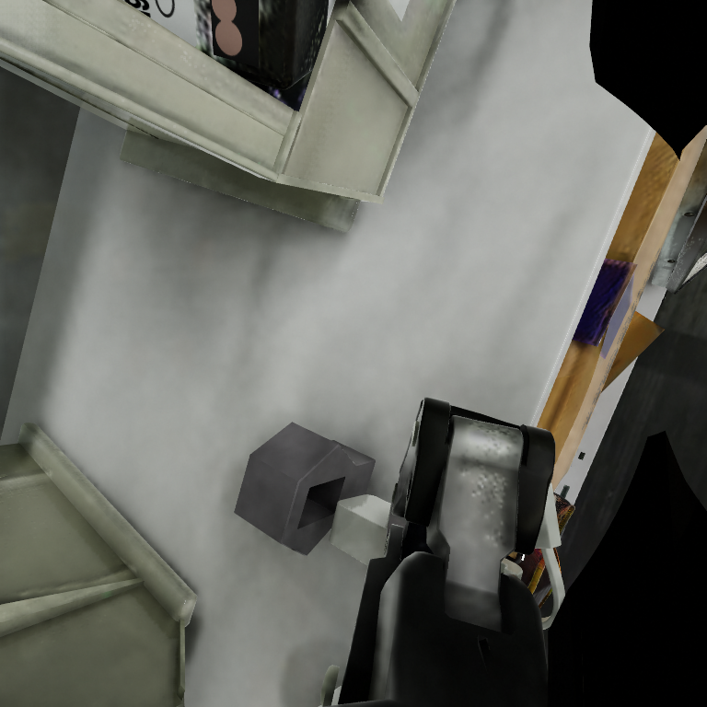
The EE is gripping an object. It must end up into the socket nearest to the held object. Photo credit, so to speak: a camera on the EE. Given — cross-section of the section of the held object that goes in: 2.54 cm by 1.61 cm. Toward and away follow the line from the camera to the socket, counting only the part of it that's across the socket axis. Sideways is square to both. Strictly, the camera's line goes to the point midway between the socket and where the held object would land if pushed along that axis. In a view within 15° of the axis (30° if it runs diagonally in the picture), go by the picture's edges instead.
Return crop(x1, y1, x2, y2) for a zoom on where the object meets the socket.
crop(290, 440, 420, 570)
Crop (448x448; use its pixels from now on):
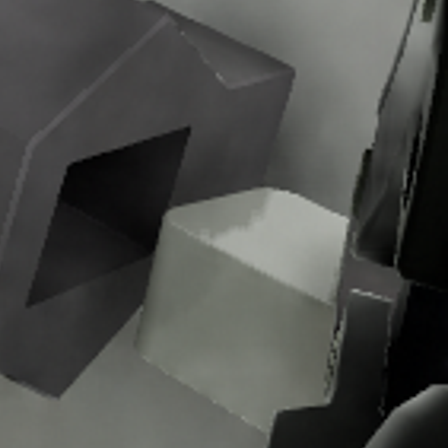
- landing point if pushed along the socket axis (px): [155, 234]

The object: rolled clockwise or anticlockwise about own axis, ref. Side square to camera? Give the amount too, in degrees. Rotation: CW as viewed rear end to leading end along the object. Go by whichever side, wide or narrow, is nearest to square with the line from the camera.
anticlockwise, 25°

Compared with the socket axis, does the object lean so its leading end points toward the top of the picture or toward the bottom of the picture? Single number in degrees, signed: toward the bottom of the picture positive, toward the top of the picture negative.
1

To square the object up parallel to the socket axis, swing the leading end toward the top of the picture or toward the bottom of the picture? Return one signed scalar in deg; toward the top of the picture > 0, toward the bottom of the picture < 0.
1

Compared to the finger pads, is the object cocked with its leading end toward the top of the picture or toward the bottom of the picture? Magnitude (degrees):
0°
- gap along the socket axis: 7 mm
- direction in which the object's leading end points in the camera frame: [-0.76, -0.19, 0.62]

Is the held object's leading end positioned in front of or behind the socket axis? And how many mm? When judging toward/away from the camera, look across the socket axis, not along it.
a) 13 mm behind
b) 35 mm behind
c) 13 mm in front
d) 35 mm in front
a

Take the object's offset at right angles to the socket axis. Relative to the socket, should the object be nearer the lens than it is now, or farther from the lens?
Nearer
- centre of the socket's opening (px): [113, 211]

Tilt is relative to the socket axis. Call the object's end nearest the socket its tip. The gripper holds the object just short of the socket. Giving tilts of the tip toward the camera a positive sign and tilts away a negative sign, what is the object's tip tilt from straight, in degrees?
-9°

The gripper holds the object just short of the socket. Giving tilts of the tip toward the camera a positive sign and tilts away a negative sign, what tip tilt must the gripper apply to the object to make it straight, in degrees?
+9°
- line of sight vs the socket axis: 64°
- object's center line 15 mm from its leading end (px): [297, 312]
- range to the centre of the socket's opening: 19.2 cm
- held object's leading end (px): [199, 259]
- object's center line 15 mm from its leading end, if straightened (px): [304, 318]
